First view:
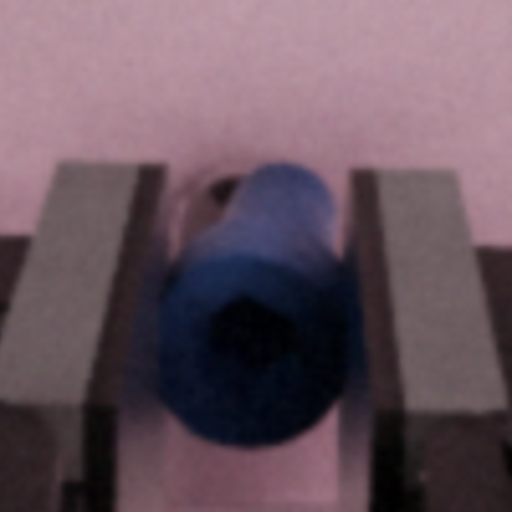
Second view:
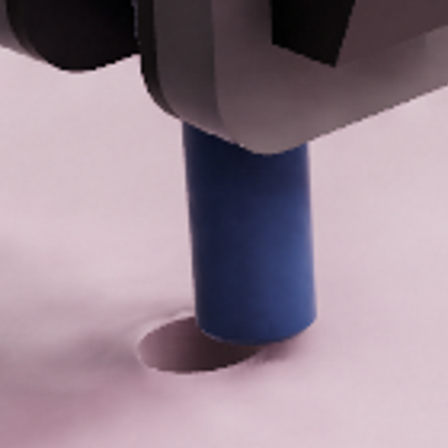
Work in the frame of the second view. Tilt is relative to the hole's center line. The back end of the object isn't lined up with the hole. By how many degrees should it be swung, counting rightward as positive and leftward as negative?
-4°
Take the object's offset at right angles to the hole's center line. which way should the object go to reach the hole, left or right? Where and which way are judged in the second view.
left
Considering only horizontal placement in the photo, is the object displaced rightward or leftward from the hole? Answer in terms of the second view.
It's displaced rightward.
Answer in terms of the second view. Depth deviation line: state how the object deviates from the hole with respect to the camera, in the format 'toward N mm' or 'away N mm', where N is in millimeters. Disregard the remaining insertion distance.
toward 1 mm
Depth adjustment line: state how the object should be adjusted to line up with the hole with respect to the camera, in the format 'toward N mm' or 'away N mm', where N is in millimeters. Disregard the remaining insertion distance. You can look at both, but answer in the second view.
away 1 mm
